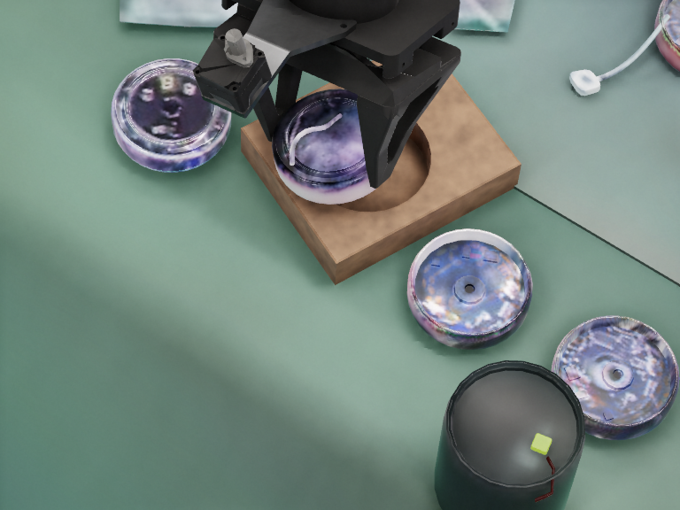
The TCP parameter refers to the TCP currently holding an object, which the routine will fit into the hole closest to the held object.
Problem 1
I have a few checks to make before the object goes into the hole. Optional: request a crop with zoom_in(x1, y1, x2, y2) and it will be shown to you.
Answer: zoom_in(140, 30, 500, 390)
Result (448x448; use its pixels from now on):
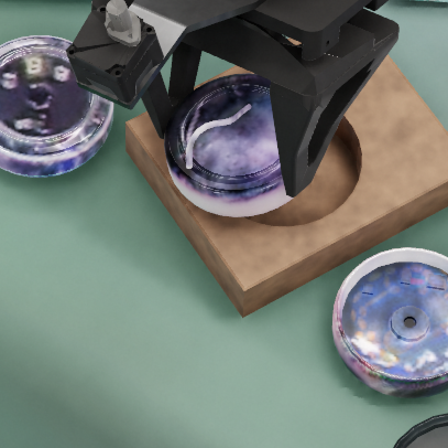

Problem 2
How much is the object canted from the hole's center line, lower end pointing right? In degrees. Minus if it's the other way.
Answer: 9.5

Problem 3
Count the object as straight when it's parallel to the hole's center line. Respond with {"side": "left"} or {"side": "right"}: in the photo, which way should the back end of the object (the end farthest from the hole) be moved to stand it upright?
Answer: {"side": "right"}

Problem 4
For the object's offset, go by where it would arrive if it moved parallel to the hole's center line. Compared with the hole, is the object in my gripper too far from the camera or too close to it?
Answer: It's too close to the camera.

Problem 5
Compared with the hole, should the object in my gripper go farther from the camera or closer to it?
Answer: It should go farther from the camera.

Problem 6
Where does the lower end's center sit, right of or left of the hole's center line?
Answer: Left

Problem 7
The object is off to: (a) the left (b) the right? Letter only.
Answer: a

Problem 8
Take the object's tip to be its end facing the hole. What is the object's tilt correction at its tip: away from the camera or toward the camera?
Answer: The tip needs 4.7° away from the camera.

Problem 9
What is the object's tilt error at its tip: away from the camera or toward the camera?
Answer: The tip is off by 4.7° toward the camera.
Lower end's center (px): (244, 156)
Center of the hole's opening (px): (282, 157)
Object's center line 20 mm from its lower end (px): (238, 127)
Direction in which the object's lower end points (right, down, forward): [0.13, 0.55, 0.82]
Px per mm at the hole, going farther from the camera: 2.0
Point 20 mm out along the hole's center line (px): (284, 132)
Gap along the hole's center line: 8 mm
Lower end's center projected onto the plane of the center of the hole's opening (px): (244, 166)
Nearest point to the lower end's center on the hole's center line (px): (283, 146)
